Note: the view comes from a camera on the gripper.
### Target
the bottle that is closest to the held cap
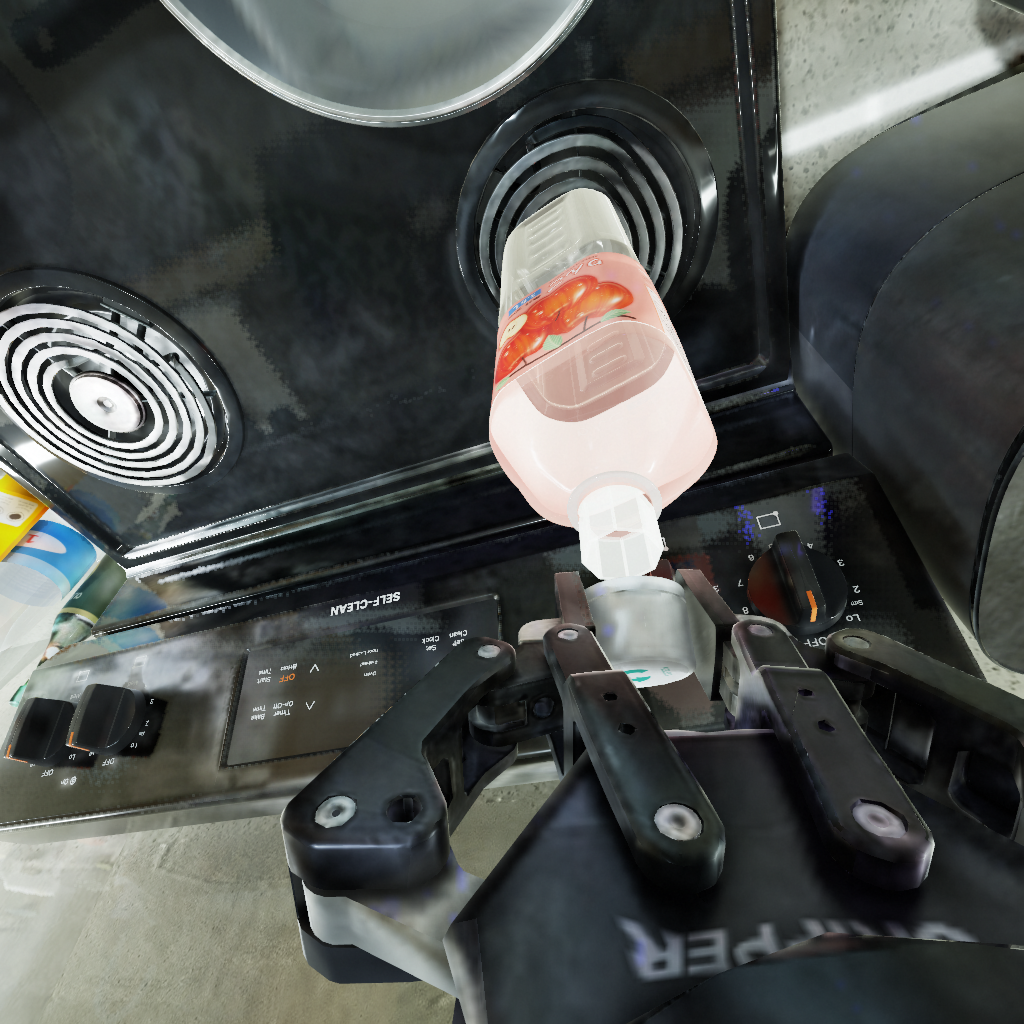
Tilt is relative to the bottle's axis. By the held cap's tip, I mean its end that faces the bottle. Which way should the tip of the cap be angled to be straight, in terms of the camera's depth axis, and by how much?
Away from the camera, 15.2°
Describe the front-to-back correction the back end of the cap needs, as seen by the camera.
Leaning toward the camera
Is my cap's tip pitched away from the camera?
No.
